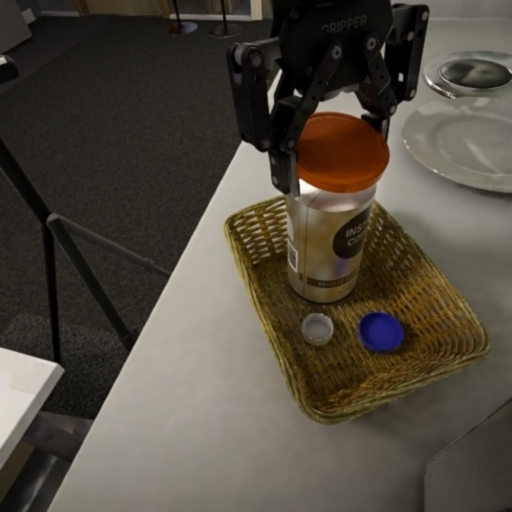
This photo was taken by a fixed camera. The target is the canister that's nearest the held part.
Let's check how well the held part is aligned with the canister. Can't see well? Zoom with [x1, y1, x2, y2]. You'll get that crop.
[260, 70, 440, 250]
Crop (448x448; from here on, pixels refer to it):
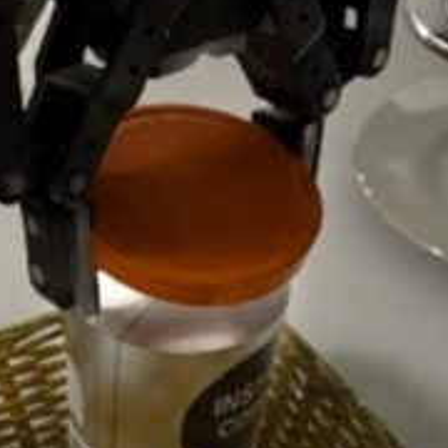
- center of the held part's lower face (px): [185, 211]
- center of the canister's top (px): [176, 277]
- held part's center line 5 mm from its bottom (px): [189, 198]
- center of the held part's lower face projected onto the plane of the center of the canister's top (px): [177, 289]
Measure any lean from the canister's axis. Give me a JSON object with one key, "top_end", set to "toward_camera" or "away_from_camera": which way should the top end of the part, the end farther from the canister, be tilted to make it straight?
{"top_end": "away_from_camera"}
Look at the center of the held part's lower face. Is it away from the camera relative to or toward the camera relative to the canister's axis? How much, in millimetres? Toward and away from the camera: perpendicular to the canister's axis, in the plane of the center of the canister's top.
6.1 mm toward
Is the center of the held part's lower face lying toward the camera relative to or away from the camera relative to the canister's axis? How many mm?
6.1 mm toward
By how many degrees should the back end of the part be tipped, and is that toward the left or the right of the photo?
9.6°, toward the left.
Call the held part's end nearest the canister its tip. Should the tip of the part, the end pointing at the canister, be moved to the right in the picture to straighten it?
Yes
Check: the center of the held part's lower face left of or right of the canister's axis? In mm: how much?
0.5 mm right
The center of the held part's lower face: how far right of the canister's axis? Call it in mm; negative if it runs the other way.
0.5
